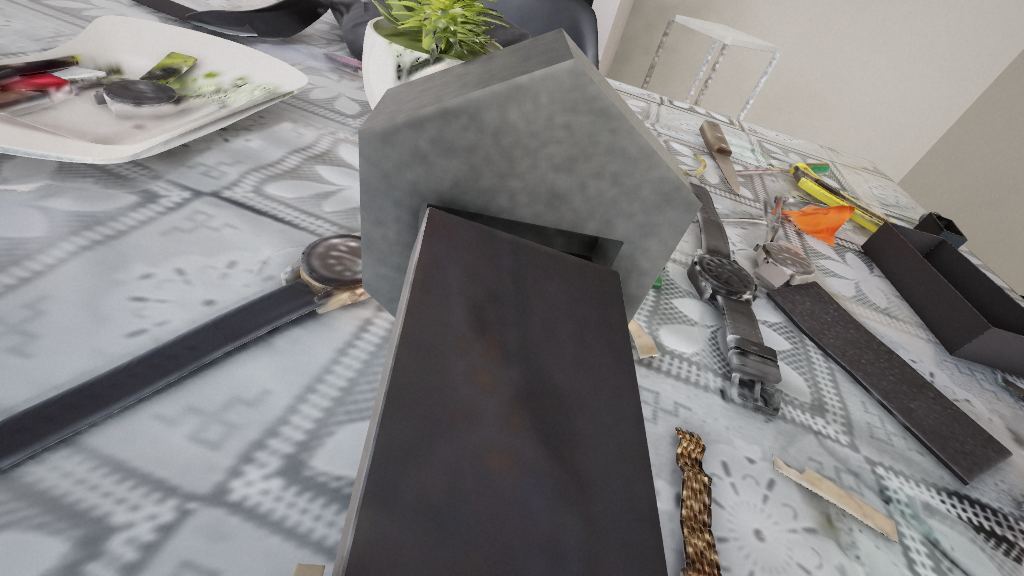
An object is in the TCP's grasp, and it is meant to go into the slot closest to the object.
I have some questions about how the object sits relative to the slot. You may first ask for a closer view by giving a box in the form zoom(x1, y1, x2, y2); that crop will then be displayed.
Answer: zoom(290, 56, 810, 576)
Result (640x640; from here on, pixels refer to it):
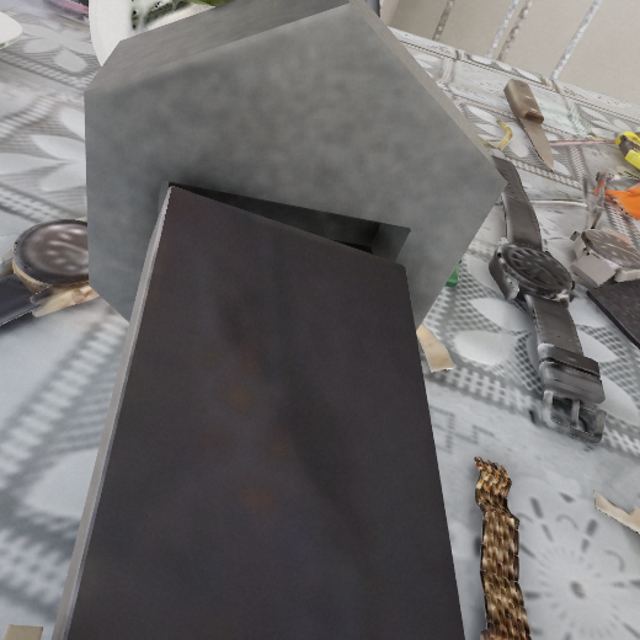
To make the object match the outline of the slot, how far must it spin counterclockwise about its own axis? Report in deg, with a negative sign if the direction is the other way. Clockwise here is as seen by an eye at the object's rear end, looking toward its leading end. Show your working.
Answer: Across its leading end, its midline runs from [159, 213] to [383, 286]
Matched to the slot, that would run from [156, 229] to [394, 273]
So it's rolled about 11° clockwise
So: +11
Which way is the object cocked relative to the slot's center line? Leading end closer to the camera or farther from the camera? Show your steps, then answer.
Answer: If it were straight, the object would be seen about 39° from end-on
It's seen about 49° from end-on
Its rear end leans 49 - 39 = 10° farther from the camera, so its leading end points closer to the camera
So: closer
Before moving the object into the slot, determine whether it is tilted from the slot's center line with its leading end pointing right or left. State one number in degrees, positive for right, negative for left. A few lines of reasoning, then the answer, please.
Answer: Leading end at [279, 252]
50 mm back along its center line: [269, 433]
If it were straight, that would be at [281, 412]
The difference has a component of 12.4 px left
At about 4.93 px/mm, that's 12.4 / 4.93 = 2.5 mm
Its rear end leans asin(2.5 / 50) = 3° that way, so its leading end points right
So: +3
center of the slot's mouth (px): [280, 239]
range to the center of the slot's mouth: 14.1 cm
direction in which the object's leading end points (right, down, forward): [0.05, -0.80, 0.60]
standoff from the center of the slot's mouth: 5.2 mm
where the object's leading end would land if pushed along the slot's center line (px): [279, 240]
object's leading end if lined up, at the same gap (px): [280, 251]
